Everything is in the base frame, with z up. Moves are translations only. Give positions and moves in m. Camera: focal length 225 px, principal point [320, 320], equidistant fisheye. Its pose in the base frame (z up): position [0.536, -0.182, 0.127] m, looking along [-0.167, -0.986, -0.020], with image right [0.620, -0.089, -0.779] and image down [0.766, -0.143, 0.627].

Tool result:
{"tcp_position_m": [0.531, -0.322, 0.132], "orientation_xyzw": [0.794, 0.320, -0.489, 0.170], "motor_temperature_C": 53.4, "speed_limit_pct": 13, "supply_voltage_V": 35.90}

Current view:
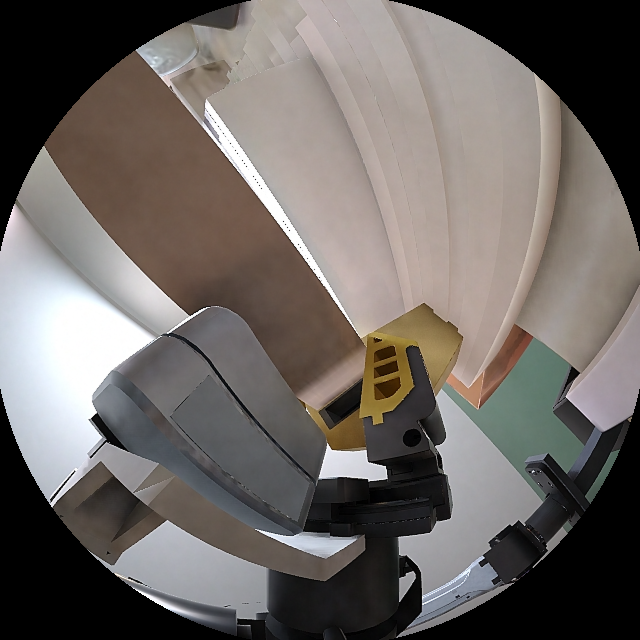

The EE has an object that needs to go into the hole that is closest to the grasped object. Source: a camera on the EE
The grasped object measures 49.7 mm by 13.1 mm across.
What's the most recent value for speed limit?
13%

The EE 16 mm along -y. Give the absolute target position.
[0.531, -0.338, 0.132]

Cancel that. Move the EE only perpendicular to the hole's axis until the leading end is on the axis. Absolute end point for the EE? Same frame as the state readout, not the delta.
[0.536, -0.319, 0.131]
